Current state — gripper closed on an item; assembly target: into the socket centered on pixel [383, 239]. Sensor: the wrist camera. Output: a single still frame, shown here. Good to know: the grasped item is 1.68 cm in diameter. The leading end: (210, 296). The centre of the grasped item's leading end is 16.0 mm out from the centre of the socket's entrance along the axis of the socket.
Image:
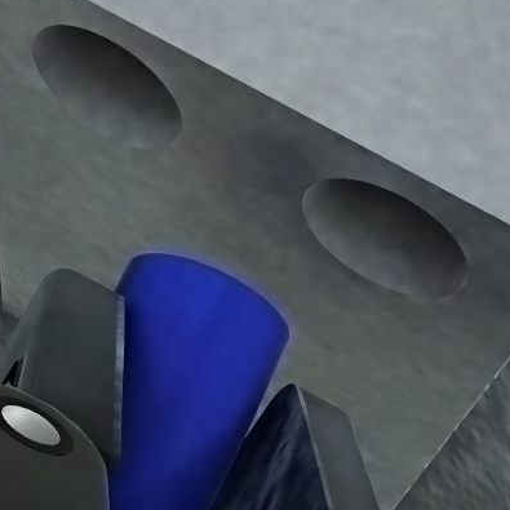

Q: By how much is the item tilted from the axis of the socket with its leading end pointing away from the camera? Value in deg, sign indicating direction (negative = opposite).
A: -4

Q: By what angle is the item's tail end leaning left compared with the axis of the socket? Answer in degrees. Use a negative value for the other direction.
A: -6

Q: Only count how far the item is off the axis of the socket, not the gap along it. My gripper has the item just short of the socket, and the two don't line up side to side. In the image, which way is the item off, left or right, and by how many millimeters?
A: Left, 11.2 mm

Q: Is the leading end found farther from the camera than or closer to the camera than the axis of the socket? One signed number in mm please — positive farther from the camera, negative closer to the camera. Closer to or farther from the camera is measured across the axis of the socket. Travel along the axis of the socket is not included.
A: -2.5

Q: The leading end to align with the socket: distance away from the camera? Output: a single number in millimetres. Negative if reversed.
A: 2.5
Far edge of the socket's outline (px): (358, 274)
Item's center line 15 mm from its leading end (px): (142, 437)
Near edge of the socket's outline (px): (411, 201)
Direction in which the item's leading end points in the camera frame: [0.43, -0.85, 0.30]
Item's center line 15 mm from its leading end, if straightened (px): (128, 425)
